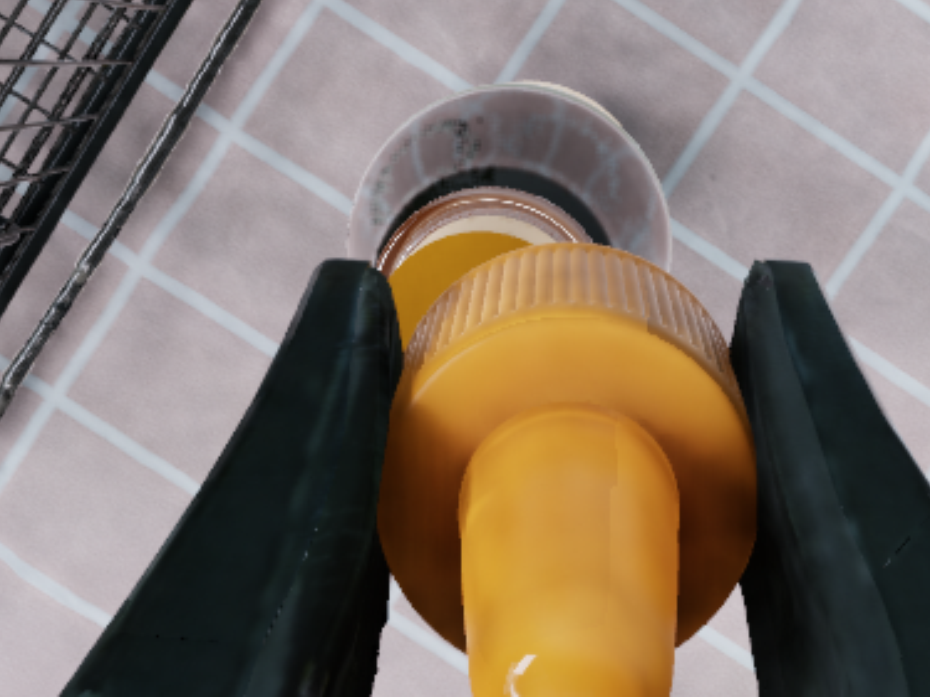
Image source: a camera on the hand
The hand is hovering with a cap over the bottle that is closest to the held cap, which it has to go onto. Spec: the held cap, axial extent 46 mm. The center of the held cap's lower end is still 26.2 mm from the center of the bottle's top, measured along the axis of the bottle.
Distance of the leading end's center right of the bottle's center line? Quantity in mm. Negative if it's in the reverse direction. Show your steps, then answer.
Leading end at (567, 408), bottle at (479, 341)
Gap along the axis ≈ 26.2 mm
Pushed straight on, it lands at (568, 342)
Its miss has a component of 88.9 px right
Scale that way ≈ 8.75 px/mm
Offset = 88.9 / 8.75 = 10.2 mm
=> +10.2

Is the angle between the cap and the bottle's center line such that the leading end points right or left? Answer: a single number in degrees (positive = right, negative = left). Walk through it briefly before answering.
Leading end at (567, 408)
30 mm back along its center line: (567, 572)
If it were straight, that would be at (566, 539)
The difference has a component of 1.7 px right
At about 14.95 px/mm, that's 1.7 / 14.95 = 0.1 mm
Its tail end leans asin(0.1 / 30) = 0° that way
=> 0

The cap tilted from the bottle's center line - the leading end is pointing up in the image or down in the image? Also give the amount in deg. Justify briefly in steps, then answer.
Leading end at (567, 408)
30 mm back along its center line: (567, 572)
If it were straight, that would be at (566, 539)
The difference has a component of 34.5 px down in the image
At about 14.78 px/mm, that's 34.5 / 14.78 = 2.3 mm
Its tail end leans asin(2.3 / 30) = 4° that way, so its leading end points up in the image
=> up, 4 deg
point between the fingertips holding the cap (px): (567, 326)
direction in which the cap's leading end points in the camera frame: [-0.03, -0.11, 0.99]
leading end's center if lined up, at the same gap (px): (457, 408)
